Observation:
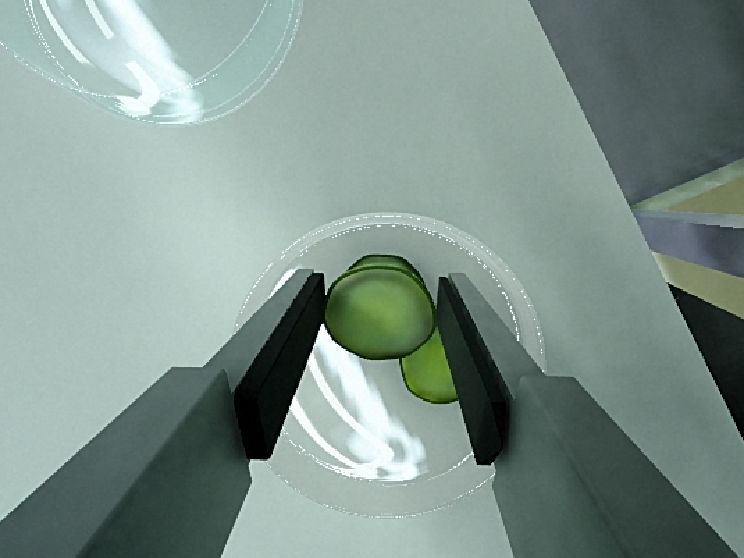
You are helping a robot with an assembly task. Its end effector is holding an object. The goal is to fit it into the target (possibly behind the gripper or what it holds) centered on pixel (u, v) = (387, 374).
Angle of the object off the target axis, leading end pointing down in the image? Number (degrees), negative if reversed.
-23
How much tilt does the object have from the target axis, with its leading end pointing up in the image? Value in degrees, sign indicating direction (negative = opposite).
+23
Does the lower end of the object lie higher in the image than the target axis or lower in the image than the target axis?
higher
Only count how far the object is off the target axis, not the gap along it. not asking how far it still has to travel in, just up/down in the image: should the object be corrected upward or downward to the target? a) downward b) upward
a
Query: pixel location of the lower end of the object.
x=381, y=311
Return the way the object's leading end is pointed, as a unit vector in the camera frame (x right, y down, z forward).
[0.01, -0.49, 0.87]
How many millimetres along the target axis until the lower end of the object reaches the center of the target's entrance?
14 mm
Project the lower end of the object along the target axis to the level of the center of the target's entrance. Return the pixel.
x=382, y=303
